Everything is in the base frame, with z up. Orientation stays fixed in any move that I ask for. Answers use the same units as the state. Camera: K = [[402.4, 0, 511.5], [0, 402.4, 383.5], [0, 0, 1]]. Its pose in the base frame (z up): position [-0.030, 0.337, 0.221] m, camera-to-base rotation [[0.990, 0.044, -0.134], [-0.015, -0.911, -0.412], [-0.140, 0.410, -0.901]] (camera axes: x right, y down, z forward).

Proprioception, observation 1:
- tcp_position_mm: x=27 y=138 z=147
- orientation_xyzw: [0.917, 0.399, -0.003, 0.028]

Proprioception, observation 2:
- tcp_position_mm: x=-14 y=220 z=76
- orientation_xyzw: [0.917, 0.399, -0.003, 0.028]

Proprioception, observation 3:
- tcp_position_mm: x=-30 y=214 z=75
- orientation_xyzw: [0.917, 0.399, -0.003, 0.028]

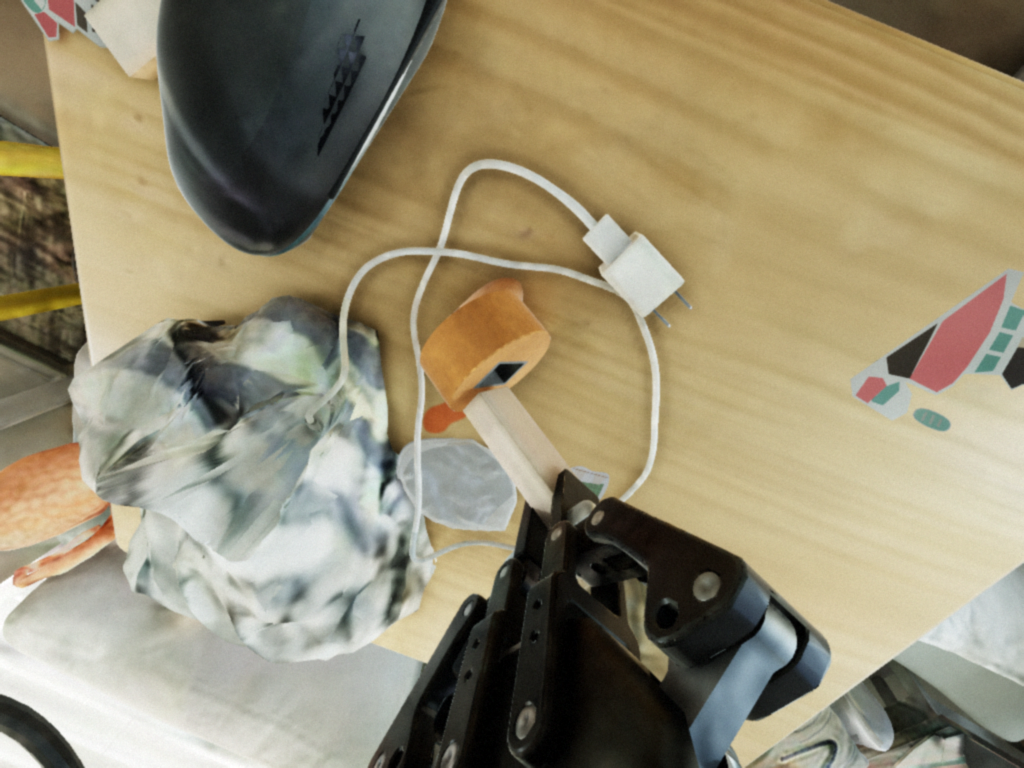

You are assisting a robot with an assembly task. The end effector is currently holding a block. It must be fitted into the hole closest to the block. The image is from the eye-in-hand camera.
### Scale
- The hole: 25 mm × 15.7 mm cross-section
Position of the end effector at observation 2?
x=-14 y=220 z=76

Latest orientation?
[0.917, 0.399, -0.003, 0.028]
